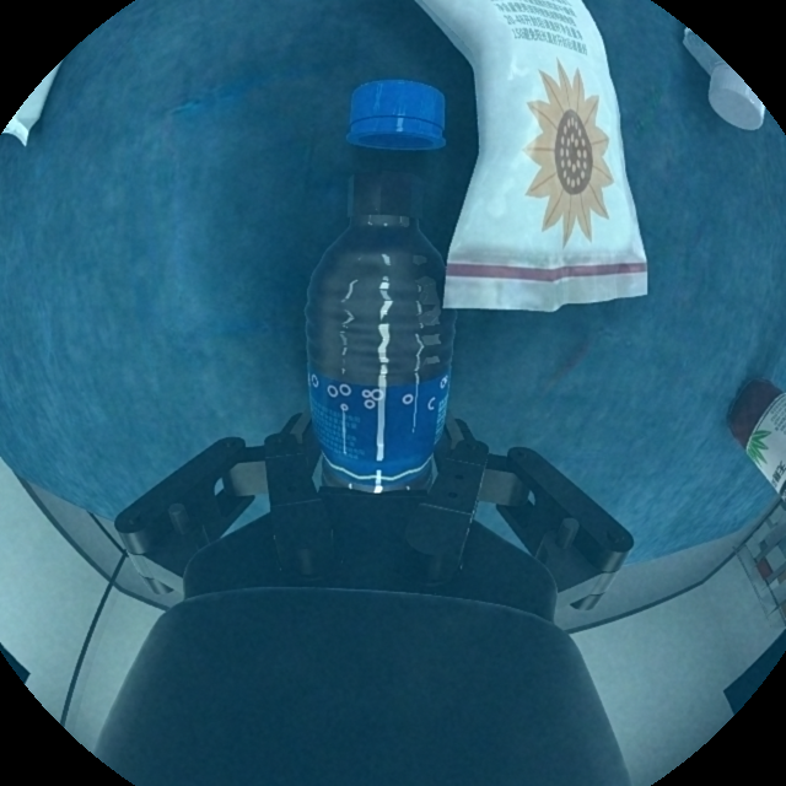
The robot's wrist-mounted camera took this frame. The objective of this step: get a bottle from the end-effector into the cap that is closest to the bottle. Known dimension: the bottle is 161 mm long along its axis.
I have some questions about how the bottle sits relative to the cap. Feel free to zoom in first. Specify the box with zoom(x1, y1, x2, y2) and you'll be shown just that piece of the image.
zoom(170, 20, 530, 380)
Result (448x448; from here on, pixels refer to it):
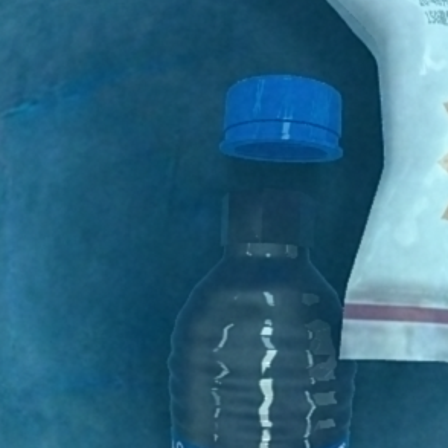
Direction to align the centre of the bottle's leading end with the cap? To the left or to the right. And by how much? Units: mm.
right, 2.6 mm
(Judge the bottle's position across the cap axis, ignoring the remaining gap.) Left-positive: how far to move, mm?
-2.6 mm
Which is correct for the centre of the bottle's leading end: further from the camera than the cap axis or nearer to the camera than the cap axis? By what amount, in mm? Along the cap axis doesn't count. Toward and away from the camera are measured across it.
Can't tell exactly from this view: somewhere between 3.0 mm further and 13.0 mm further. I'd look again from closer, or from another side.
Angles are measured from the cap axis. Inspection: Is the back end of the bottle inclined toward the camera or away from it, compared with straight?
The back end is inclined 7° toward the camera.
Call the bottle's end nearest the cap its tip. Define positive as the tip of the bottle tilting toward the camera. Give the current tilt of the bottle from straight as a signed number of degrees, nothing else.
-7
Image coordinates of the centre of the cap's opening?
(280, 151)
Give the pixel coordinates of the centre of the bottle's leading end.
(268, 197)
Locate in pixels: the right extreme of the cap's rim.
(328, 155)
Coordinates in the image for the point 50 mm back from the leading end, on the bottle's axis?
(262, 366)
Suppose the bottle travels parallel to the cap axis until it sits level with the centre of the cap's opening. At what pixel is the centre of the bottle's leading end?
(271, 154)
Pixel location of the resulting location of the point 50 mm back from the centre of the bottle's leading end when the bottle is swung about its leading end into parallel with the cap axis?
(261, 361)
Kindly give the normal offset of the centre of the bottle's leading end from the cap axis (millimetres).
5.1 mm
